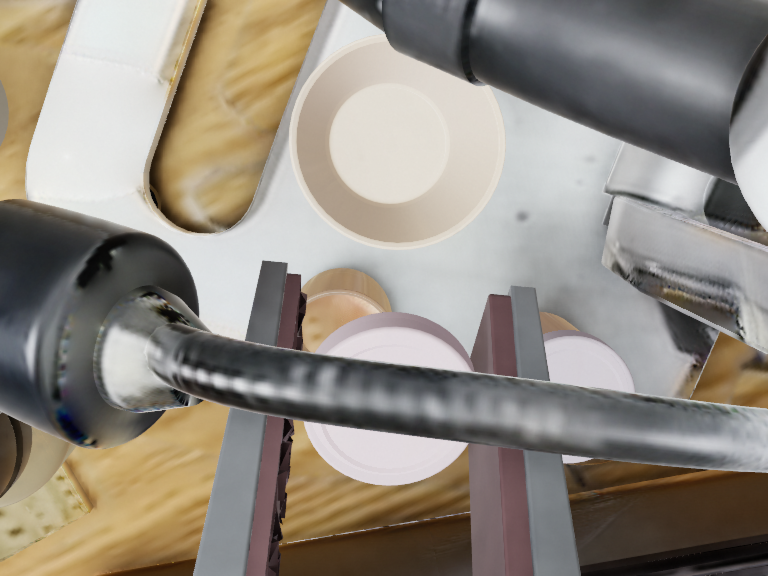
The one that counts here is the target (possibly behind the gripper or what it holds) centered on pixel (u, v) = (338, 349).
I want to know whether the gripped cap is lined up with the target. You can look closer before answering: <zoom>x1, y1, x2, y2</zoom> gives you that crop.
<zoom>200, 186, 590, 576</zoom>
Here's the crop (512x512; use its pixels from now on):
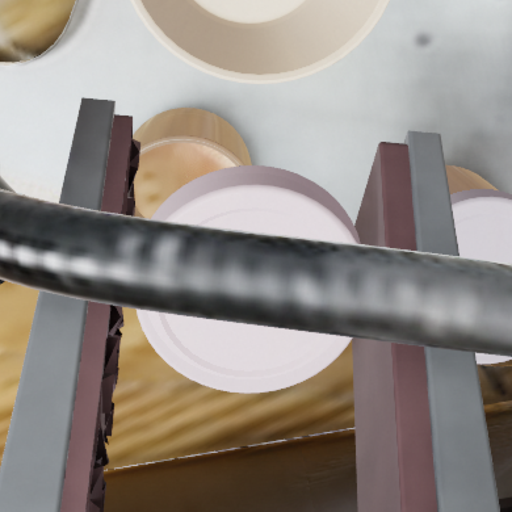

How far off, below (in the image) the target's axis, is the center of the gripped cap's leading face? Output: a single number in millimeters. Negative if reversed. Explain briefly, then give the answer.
Leading end at (249, 269), target at (181, 214)
Gap along the axis ≈ 37.5 mm
Pushed straight on, it lands at (238, 193)
Its miss has a component of 19.7 px toward the top of the picture
Scale that way ≈ 7.29 px/mm
Offset = 19.7 / 7.29 = 2.7 mm
=> -2.7

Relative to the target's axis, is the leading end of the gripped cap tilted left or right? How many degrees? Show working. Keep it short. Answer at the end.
Leading end at (249, 269)
10 mm back along its center line: (251, 316)
If it were straight, that would be at (253, 297)
The difference has a component of 1.7 px left
At about 10.43 px/mm, that's 1.7 / 10.43 = 0.2 mm
Its back end leans asin(0.2 / 10) = 1° that way, so its leading end points right
=> 1° right

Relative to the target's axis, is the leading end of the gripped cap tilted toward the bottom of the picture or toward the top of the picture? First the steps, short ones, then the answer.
Leading end at (249, 269)
10 mm back along its center line: (251, 316)
If it were straight, that would be at (253, 297)
The difference has a component of 19.4 px toward the bottom of the picture
At about 10.06 px/mm, that's 19.4 / 10.06 = 1.9 mm
Its back end leans asin(1.9 / 10) = 11° that way, so its leading end points toward the top of the picture
=> Up
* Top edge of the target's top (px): (181, 134)
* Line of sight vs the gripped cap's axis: 27°
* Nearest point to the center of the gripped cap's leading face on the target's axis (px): (176, 295)
